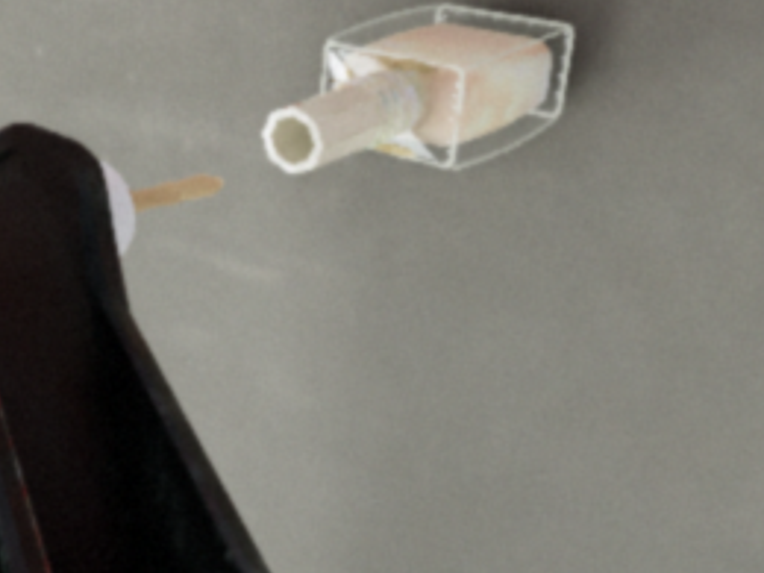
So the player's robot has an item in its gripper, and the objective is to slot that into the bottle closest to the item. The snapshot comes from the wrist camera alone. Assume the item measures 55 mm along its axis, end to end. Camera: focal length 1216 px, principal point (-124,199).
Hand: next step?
Tilt the item's tail end 6° down in the image and 3° away from the camera, pivoting on its leading end. Shift the item 1.7 mm up in the image. Then slide it straight in.
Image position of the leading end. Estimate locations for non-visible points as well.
(217,182)
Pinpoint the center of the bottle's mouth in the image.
(292,140)
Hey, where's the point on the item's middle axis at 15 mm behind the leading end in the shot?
(152,197)
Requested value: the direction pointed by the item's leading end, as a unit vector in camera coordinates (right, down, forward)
[0.80, -0.16, 0.58]
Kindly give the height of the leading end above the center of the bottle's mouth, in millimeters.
18.4
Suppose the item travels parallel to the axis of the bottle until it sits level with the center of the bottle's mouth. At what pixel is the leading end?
(291,152)
